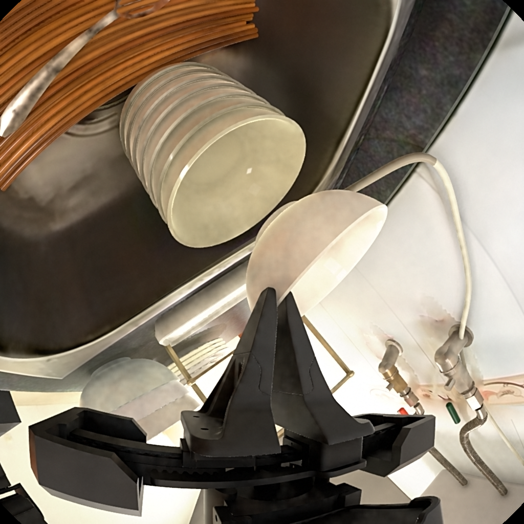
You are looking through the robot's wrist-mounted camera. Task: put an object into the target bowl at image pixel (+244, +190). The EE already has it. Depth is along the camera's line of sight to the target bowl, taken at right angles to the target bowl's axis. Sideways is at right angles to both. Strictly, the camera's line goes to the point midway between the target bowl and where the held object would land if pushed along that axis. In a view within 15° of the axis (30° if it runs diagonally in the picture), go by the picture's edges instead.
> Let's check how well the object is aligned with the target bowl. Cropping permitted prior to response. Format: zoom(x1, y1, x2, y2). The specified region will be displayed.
zoom(50, 80, 370, 400)
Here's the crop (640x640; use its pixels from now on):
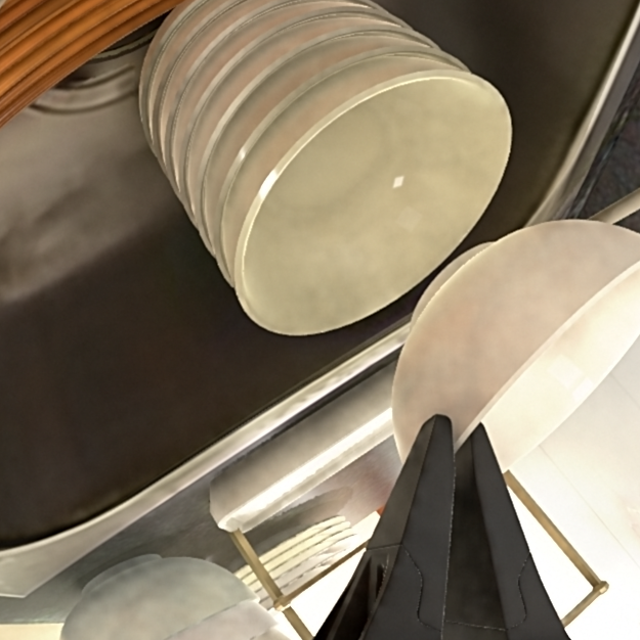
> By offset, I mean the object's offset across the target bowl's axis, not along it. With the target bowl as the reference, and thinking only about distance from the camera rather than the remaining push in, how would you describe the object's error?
Further from the camera than the target
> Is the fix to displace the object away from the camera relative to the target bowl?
No
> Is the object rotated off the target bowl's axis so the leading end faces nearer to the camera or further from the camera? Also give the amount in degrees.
6 degrees further
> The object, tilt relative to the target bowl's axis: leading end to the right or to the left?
left
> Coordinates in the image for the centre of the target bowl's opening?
[389, 220]
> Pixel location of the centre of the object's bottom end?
[462, 296]
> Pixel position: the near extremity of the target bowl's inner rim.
[310, 140]
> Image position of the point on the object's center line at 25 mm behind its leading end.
[509, 341]
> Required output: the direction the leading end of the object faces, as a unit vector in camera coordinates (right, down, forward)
[-0.63, -0.67, 0.39]
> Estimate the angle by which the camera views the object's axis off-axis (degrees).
65
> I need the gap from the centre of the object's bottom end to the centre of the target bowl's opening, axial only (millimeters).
31
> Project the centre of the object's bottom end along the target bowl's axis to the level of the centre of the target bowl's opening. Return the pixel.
[411, 242]
